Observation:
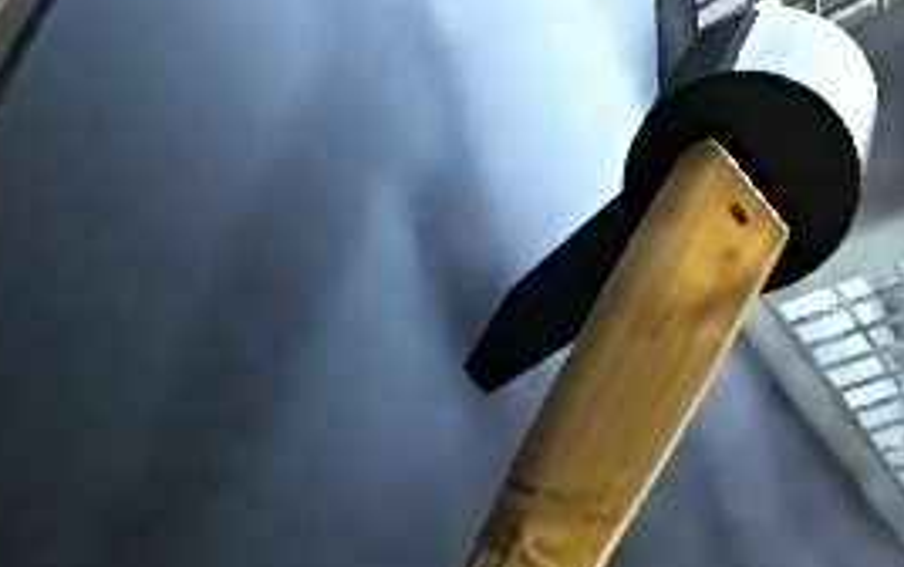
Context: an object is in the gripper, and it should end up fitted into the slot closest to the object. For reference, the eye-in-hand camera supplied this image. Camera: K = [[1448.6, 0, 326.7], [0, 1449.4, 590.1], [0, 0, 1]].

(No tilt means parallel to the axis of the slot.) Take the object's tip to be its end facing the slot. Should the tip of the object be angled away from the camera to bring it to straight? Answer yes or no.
yes
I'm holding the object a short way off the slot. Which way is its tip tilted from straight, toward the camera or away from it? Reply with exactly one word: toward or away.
toward
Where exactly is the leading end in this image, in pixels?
(737, 191)
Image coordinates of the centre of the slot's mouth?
(737, 189)
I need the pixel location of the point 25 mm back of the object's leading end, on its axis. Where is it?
(703, 256)
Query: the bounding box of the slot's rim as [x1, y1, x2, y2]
[672, 117, 803, 257]
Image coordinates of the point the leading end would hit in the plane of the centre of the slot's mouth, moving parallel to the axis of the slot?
(737, 189)
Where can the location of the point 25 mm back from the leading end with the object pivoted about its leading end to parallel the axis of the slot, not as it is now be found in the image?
(718, 239)
